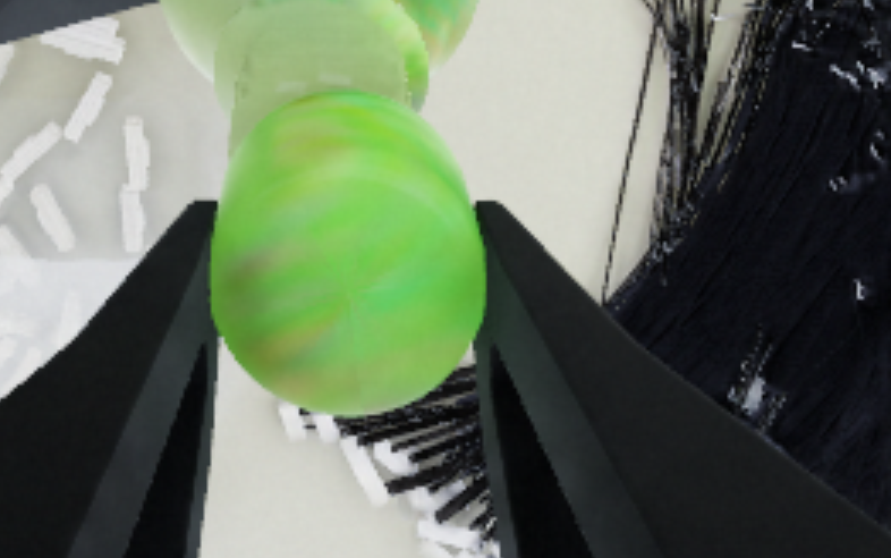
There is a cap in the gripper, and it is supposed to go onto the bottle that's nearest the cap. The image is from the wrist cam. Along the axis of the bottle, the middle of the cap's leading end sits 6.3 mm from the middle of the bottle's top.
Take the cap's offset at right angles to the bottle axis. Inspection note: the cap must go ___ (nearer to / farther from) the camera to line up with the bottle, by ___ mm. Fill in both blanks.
Nearer to, 3 mm
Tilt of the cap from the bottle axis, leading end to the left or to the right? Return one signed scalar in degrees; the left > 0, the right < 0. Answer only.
0
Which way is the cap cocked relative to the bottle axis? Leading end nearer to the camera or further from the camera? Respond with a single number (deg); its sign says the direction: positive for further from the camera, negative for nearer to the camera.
15
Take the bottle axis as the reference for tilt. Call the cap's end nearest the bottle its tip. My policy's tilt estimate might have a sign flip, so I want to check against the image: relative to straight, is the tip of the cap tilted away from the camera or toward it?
The tip is tilted away from the camera.
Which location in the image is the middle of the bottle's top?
(322, 153)
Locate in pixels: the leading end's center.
(343, 205)
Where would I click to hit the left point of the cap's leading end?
(221, 206)
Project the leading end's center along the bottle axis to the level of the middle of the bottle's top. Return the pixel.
(342, 171)
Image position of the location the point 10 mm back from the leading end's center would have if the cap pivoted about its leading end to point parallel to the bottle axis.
(345, 266)
